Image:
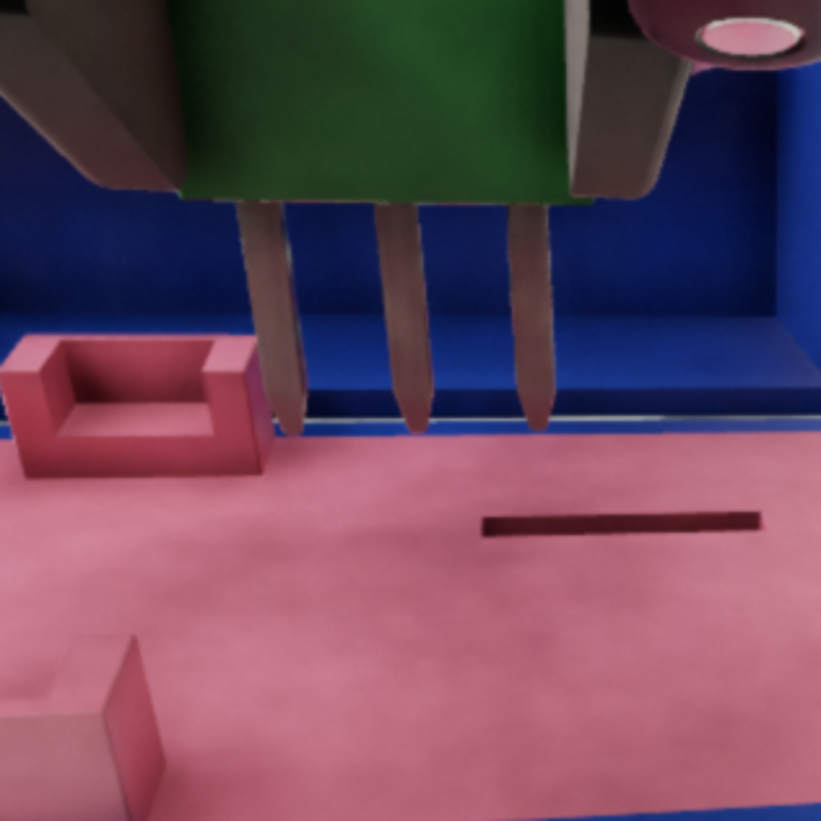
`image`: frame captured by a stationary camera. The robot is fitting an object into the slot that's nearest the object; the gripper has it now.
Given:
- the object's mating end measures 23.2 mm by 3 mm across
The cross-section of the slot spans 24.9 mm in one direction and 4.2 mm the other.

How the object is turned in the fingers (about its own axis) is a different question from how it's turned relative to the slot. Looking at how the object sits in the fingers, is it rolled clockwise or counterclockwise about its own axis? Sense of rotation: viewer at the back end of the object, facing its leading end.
counterclockwise
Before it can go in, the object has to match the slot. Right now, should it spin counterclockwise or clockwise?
clockwise
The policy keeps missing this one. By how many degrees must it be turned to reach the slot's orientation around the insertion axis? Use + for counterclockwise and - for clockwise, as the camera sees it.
-3°
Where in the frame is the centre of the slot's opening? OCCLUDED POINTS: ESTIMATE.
(625, 524)
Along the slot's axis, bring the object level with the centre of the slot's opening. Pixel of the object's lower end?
(427, 517)
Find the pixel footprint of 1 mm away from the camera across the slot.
5.0
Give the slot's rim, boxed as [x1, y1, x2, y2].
[482, 511, 762, 537]
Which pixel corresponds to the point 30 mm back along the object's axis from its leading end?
(380, 50)
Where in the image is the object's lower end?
(418, 431)
